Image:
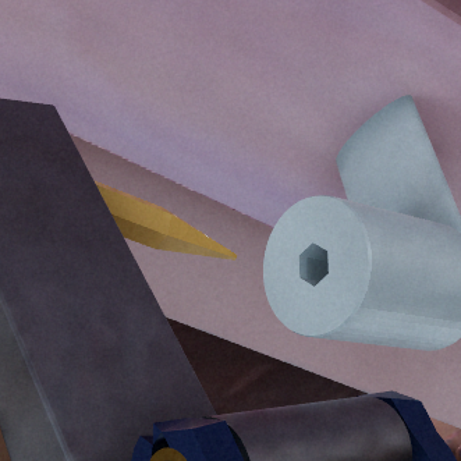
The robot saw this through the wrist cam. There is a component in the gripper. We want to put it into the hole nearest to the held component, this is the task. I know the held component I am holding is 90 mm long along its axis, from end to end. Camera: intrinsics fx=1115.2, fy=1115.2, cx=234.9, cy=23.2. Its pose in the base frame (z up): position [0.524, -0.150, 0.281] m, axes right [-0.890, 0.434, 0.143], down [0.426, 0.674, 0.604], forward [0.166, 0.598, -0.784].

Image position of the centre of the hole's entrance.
[313, 264]
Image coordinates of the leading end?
[235, 257]
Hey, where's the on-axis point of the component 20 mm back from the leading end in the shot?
[124, 215]
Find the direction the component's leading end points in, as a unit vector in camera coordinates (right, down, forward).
[0.79, 0.40, 0.46]
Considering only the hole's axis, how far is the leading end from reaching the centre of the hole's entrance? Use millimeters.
22.7 mm
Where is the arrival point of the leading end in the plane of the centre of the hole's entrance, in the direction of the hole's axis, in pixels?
[330, 273]
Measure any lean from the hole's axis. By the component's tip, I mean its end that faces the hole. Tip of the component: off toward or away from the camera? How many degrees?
Toward, 13°
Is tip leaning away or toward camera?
toward
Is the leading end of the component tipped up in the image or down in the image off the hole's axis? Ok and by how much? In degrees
Down, 9 degrees
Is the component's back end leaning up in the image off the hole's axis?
Yes
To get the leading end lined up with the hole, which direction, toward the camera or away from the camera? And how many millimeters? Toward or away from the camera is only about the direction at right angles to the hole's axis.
Away, 3.9 mm
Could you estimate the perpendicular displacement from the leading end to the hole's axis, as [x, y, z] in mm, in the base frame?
[2.4, 0.1, -3.3]
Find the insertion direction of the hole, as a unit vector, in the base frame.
[-0.40, 0.88, -0.27]
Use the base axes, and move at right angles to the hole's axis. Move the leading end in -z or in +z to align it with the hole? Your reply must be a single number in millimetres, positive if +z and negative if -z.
-3.3
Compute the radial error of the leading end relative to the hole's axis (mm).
4.1 mm
